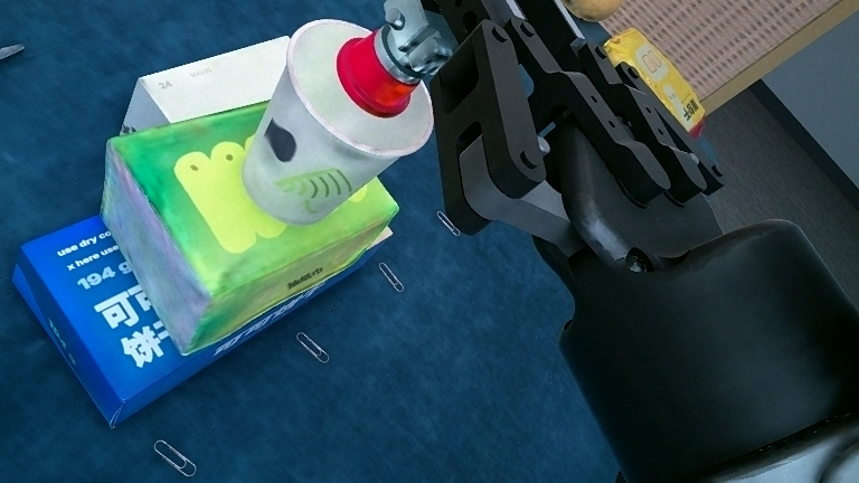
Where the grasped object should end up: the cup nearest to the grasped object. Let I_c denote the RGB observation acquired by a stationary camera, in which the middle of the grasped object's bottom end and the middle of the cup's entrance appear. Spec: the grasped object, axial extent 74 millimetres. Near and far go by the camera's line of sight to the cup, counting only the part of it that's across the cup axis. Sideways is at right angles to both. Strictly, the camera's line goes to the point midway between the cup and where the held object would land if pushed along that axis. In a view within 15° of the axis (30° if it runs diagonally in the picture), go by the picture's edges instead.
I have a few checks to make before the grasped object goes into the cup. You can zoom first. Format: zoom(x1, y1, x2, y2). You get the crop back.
zoom(210, 0, 510, 300)
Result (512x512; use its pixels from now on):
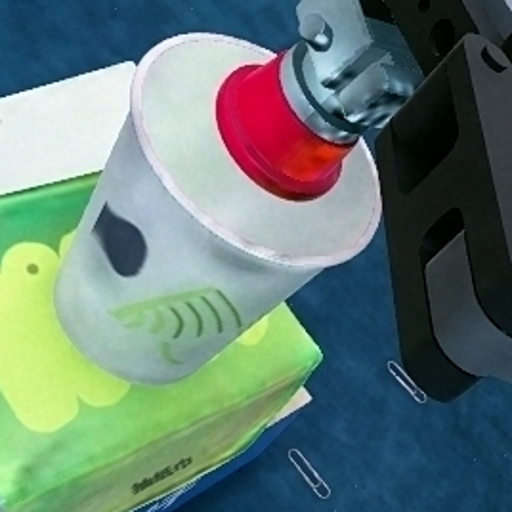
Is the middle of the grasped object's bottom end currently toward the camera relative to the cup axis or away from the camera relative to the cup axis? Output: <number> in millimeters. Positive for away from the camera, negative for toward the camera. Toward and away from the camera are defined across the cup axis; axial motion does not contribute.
-5.4
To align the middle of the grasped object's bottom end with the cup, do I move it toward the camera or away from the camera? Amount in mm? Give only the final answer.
away, 5.4 mm
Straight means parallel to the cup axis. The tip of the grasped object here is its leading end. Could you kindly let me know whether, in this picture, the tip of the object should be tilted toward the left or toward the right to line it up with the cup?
The tip should be tilted toward the right.
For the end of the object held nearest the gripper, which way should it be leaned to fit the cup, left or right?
left
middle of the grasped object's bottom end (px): x=272, y=140
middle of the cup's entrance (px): x=264, y=145
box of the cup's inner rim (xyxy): [141, 41, 375, 256]
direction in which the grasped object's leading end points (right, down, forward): [-0.66, 0.36, 0.67]
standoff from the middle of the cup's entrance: 7.4 mm
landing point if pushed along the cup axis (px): x=259, y=158
